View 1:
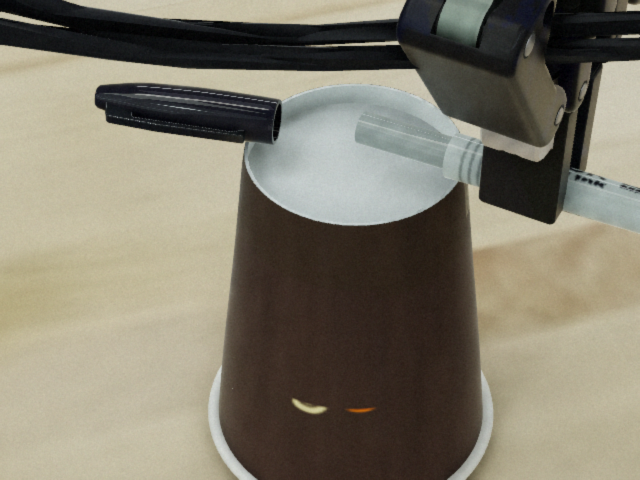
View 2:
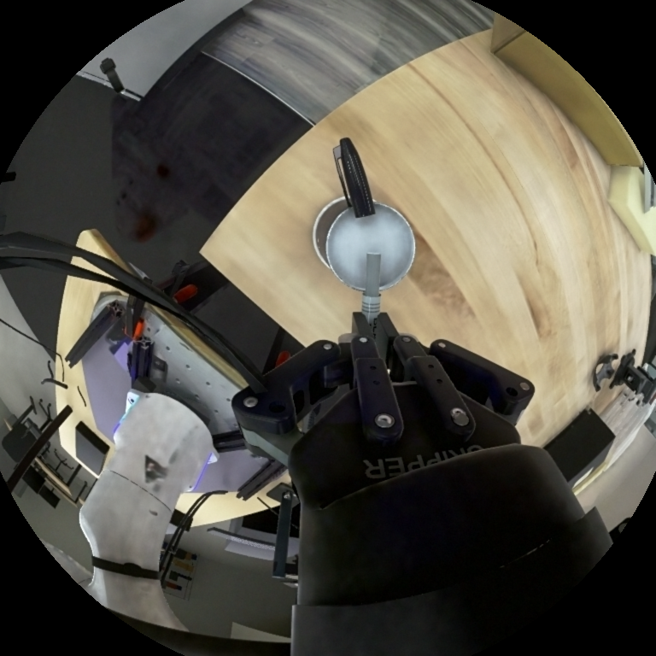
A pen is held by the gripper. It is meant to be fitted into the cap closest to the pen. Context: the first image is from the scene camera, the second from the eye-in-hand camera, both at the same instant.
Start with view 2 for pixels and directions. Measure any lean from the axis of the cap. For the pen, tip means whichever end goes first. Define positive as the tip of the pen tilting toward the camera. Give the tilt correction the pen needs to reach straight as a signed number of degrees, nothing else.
5
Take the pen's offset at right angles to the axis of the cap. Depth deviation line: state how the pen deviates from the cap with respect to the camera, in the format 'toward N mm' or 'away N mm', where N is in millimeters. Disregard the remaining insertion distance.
toward 3 mm
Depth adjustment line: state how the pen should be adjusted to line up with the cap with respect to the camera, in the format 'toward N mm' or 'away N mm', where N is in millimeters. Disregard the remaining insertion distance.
away 3 mm
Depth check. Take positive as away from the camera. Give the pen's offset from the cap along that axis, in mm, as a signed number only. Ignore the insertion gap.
-3
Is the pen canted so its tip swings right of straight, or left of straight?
Right
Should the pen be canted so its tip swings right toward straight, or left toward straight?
Left
